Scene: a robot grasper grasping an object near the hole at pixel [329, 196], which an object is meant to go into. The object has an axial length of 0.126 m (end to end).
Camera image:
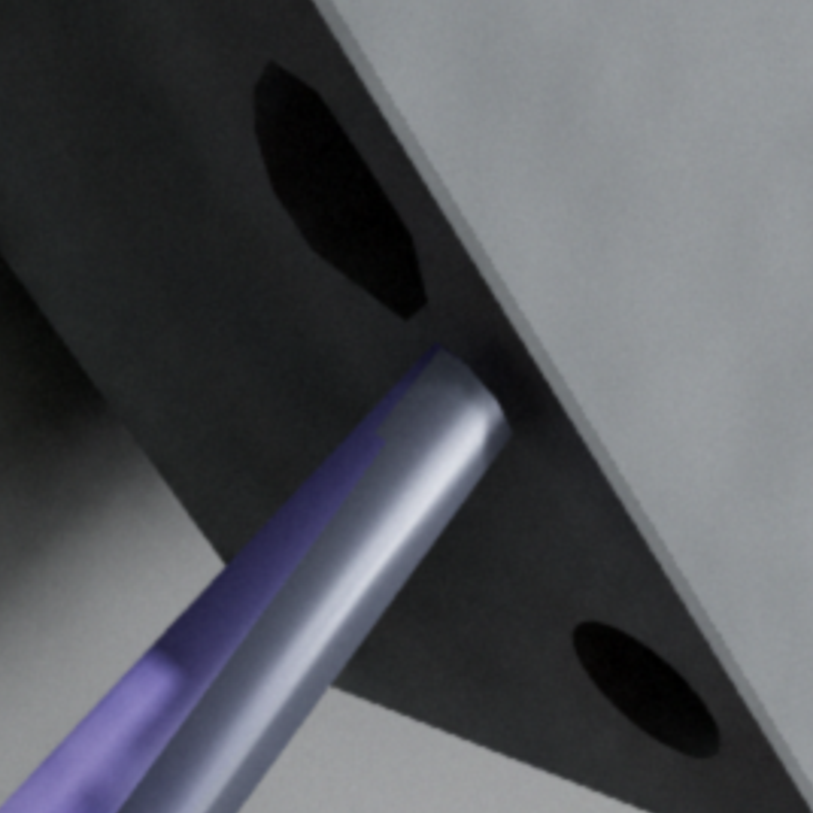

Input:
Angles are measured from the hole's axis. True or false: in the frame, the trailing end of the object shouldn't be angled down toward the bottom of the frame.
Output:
True
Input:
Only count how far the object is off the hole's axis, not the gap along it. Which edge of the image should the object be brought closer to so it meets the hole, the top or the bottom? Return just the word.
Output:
top
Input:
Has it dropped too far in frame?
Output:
Yes
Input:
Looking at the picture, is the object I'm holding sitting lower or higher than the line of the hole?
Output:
lower
